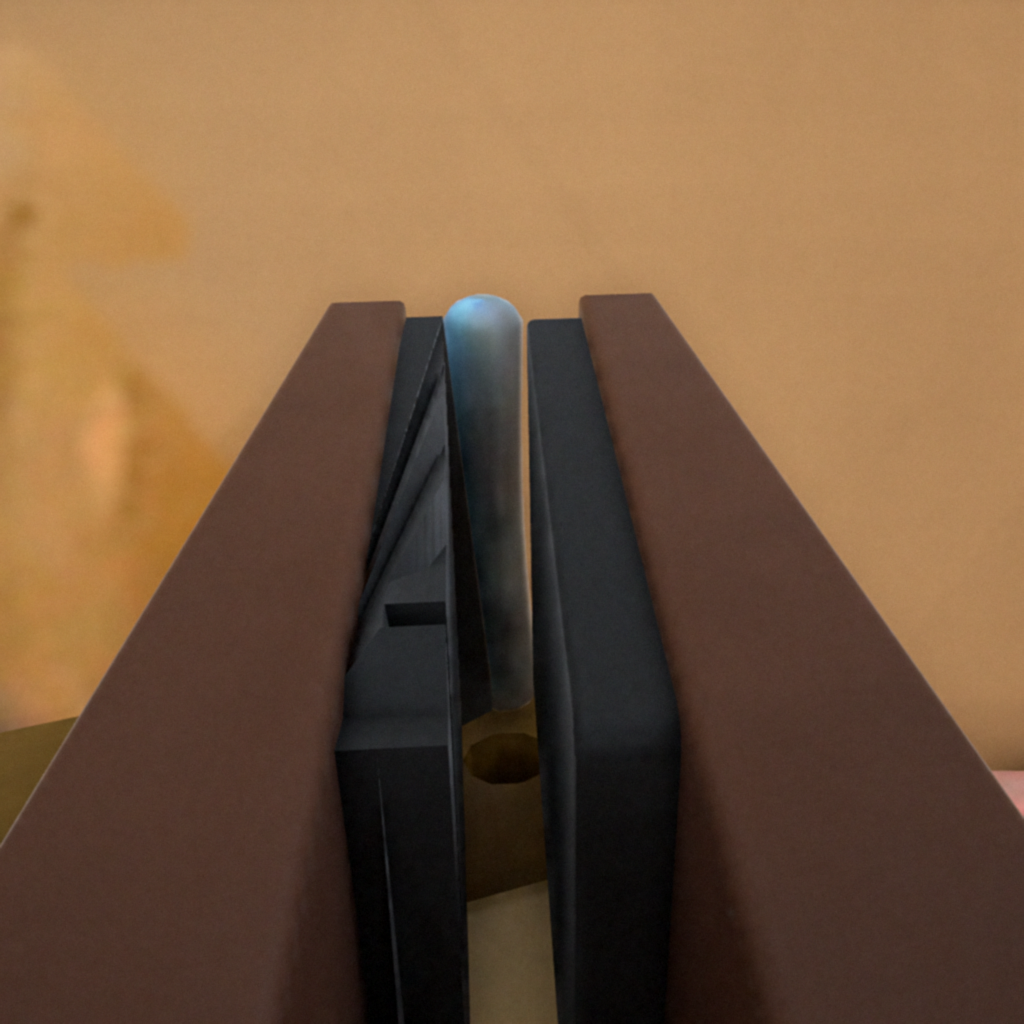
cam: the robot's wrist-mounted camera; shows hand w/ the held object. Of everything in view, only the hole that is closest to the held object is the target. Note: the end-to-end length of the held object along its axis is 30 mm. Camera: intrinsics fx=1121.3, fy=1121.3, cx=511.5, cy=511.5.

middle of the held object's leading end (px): x=507, y=700
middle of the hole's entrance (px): x=507, y=757
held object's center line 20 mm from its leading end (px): x=491, y=453
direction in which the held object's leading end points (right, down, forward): [0.05, 0.86, 0.50]
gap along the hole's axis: 1.1 mm
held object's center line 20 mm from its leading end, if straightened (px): x=497, y=443
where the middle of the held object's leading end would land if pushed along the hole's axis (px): x=507, y=713

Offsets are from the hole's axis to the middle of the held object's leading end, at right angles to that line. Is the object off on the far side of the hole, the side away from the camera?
Yes

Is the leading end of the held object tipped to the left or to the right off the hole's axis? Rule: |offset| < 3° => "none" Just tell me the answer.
none

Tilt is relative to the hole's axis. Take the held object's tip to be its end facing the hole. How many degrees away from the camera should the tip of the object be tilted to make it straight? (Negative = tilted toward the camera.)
-4°
